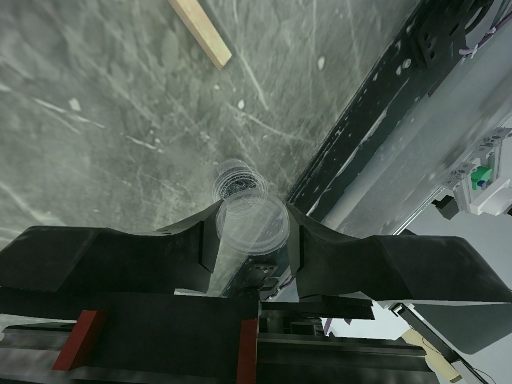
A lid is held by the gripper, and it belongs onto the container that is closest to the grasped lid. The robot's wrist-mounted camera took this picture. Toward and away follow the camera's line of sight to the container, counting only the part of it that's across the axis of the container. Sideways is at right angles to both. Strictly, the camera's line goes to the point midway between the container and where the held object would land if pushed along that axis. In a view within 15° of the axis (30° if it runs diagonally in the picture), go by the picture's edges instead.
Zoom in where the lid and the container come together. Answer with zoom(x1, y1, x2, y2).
zoom(180, 150, 300, 270)
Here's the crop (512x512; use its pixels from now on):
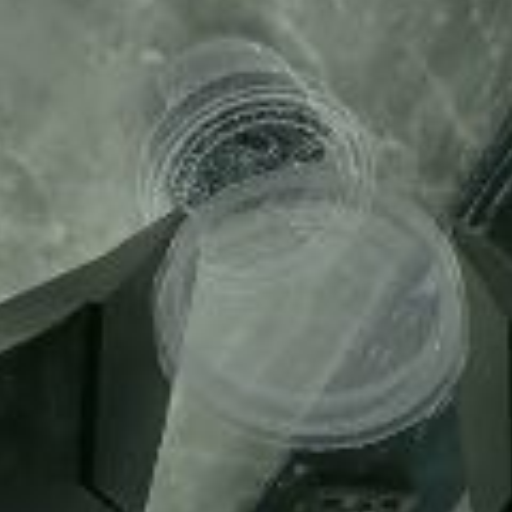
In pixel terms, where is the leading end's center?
[311, 298]
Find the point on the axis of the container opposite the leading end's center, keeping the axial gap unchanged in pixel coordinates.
[321, 296]
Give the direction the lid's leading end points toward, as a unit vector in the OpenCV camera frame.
[0.05, -0.47, 0.88]
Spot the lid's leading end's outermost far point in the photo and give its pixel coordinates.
[358, 401]
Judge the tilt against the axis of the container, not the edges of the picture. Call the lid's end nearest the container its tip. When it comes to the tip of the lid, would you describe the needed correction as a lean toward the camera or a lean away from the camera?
Toward
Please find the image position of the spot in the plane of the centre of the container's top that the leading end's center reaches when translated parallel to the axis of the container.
[258, 199]
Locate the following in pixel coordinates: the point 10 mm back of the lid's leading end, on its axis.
[308, 333]
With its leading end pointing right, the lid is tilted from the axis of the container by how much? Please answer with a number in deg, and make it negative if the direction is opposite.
20
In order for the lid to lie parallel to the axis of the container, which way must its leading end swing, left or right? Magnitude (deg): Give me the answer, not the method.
20 degrees left
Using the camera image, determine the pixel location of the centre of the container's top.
[266, 198]
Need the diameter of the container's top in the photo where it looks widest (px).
196
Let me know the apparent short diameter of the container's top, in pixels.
161
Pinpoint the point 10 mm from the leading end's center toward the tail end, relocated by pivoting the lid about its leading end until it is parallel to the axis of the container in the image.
[329, 332]
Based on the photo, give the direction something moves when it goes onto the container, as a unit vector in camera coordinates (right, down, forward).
[-0.35, -0.47, 0.81]
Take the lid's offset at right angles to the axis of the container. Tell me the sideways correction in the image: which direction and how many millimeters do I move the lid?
Right, 1.9 mm
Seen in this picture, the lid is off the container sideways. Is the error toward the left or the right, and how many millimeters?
Toward the left, 1.9 mm
